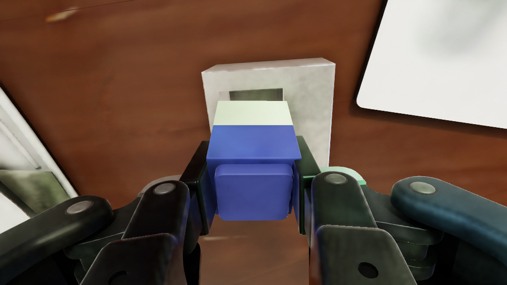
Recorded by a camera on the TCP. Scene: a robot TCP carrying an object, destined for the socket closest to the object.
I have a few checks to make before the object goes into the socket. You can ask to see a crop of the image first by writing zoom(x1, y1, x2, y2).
zoom(170, 50, 380, 260)
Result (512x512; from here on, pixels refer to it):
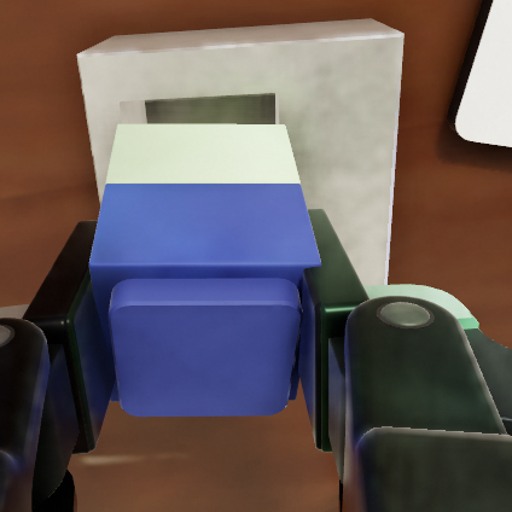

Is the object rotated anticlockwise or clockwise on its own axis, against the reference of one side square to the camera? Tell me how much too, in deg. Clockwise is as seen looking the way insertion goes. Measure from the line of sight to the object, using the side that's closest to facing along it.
Clockwise, 2 degrees

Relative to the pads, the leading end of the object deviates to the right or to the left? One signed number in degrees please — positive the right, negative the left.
-1

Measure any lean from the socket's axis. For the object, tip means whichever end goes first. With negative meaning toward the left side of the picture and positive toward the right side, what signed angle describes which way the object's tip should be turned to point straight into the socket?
+9°

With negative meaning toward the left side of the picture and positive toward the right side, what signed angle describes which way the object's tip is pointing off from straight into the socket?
-9°

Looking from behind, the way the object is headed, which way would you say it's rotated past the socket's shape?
Clockwise.

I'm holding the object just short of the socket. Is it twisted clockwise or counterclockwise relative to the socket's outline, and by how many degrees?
Clockwise, 5 degrees.

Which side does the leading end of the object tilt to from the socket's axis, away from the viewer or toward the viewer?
Toward

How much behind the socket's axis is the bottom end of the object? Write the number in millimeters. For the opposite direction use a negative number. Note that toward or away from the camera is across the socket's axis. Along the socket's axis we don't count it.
+1.8
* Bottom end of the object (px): (200, 191)
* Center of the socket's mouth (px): (203, 173)
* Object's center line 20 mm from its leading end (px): (202, 257)
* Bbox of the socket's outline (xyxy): [119, 92, 281, 243]
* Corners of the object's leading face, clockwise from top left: (117, 123), (285, 123), (271, 249), (129, 250)
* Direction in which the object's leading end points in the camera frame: [-0.02, -0.63, 0.78]
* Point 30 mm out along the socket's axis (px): (188, 232)
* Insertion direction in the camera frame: [0.08, -0.41, 0.91]
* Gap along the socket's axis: 6.4 mm
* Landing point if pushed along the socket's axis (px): (203, 181)
